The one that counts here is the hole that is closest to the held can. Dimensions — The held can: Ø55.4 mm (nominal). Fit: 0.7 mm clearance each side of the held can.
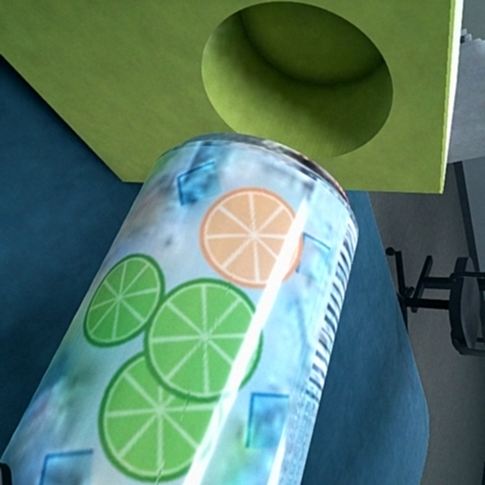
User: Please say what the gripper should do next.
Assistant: Move the held can 3.3 mm toward the camera. Then slide it straight in.
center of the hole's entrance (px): [291, 95]
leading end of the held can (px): [257, 197]
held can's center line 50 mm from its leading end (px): [188, 382]
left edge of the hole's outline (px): [201, 63]
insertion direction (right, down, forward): [0.30, -0.86, 0.41]
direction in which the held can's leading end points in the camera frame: [0.32, -0.86, 0.40]
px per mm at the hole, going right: 3.4
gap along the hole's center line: 34.6 mm
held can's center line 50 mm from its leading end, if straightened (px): [191, 383]
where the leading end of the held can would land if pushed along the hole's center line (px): [290, 103]
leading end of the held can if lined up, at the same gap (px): [258, 190]
